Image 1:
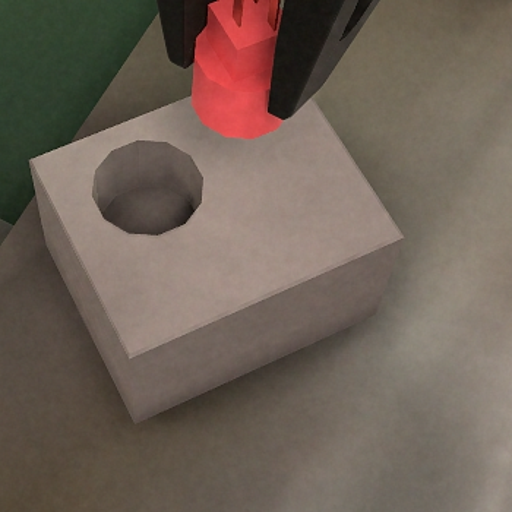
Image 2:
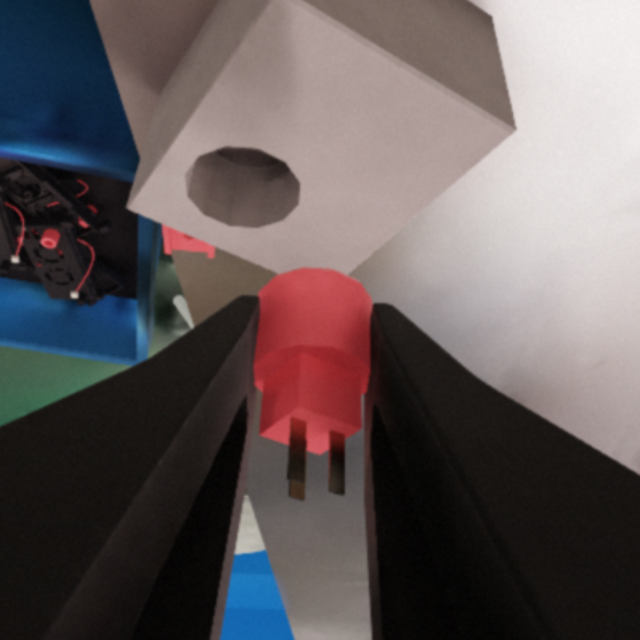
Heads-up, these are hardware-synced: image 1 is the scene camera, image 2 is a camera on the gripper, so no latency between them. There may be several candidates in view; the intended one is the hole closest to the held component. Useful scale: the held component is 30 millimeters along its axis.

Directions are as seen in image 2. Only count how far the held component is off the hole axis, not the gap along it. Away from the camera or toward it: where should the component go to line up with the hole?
Away from it
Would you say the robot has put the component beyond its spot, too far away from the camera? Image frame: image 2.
No
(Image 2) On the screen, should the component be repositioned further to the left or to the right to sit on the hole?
It should be repositioned further to the left.
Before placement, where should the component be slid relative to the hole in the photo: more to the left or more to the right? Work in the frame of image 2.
It should be slid more to the left.
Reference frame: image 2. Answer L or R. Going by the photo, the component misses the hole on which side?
R
